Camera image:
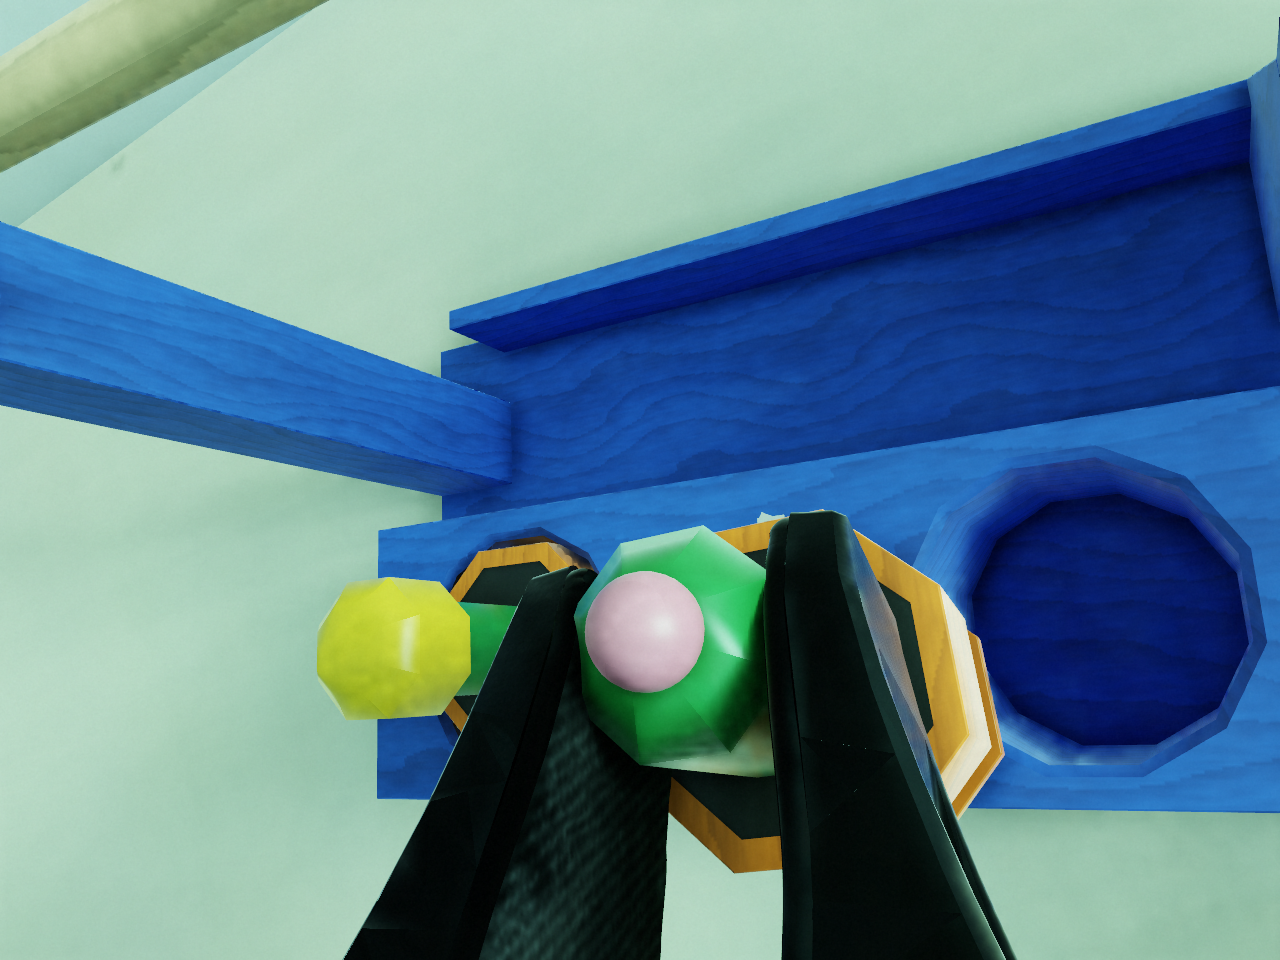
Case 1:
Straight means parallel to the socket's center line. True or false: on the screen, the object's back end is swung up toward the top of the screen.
True
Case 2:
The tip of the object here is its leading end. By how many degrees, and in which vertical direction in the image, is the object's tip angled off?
8° down
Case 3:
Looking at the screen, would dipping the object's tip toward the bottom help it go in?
No
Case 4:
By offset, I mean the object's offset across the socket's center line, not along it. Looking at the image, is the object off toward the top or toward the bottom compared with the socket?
It's off toward the bottom of the image.
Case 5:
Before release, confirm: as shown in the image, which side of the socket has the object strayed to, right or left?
Left
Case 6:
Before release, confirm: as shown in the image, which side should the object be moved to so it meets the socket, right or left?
Right
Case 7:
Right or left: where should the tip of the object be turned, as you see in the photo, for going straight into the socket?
right
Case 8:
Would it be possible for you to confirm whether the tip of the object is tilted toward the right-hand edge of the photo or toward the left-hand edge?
It is tilted toward the left-hand edge.
